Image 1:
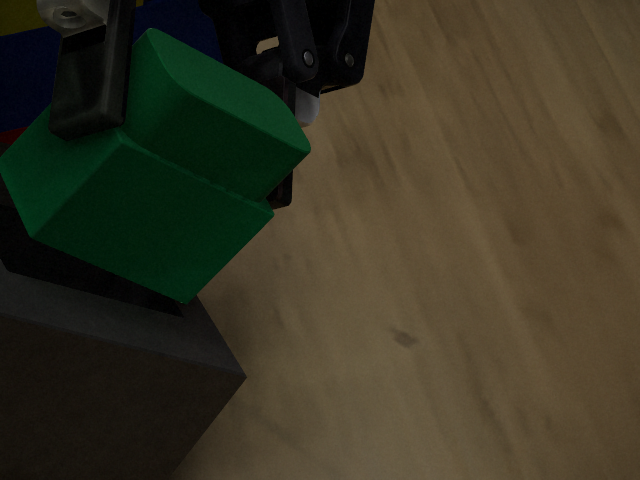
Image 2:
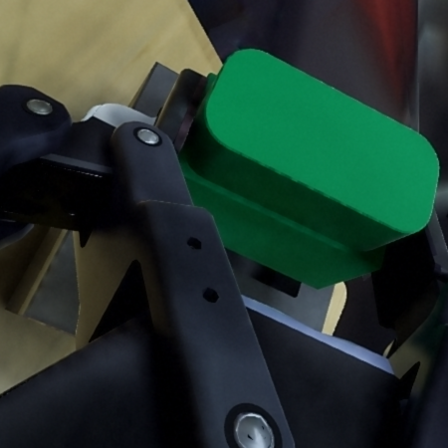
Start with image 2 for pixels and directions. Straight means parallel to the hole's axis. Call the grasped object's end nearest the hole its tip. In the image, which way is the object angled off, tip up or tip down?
Tip down

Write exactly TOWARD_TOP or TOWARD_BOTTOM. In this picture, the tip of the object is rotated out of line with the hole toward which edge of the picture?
TOWARD_BOTTOM

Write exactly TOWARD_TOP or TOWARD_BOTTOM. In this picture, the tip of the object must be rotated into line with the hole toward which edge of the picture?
TOWARD_TOP

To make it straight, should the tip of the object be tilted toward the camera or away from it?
The tip should be tilted 1.8° toward the camera.

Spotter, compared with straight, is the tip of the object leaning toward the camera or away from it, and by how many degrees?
Away from the camera, 1.8°

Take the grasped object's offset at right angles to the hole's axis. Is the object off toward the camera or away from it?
away
